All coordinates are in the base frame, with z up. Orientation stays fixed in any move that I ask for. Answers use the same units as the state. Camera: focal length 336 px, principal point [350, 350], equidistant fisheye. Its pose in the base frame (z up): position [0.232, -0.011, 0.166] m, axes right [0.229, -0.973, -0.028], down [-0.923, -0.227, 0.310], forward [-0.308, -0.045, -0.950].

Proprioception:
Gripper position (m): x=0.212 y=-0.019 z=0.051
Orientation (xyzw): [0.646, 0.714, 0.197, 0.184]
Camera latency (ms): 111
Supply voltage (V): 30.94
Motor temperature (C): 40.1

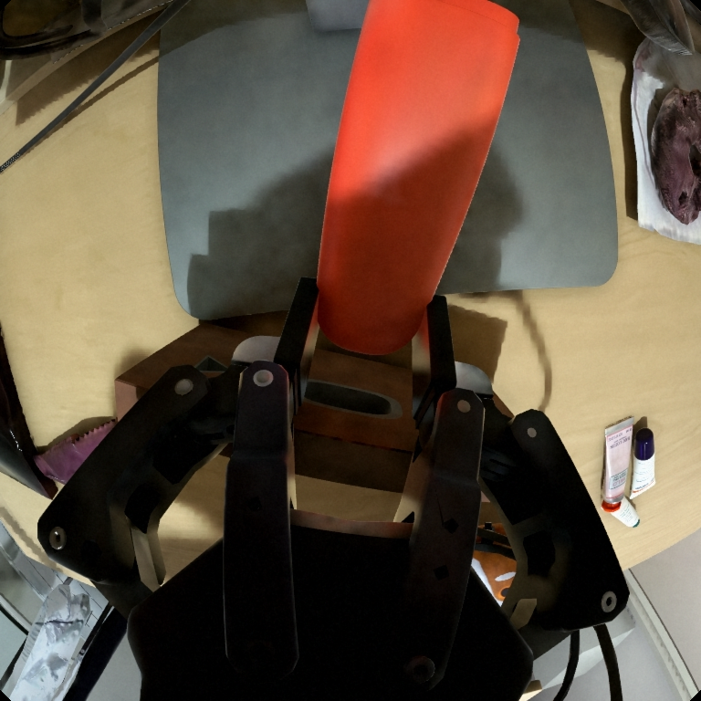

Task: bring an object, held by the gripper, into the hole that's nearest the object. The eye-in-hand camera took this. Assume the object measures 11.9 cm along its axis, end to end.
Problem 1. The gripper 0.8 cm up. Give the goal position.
x=0.212 y=-0.019 z=0.059
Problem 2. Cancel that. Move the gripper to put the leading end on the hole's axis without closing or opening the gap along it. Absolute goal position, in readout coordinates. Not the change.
x=0.212 y=-0.019 z=0.051
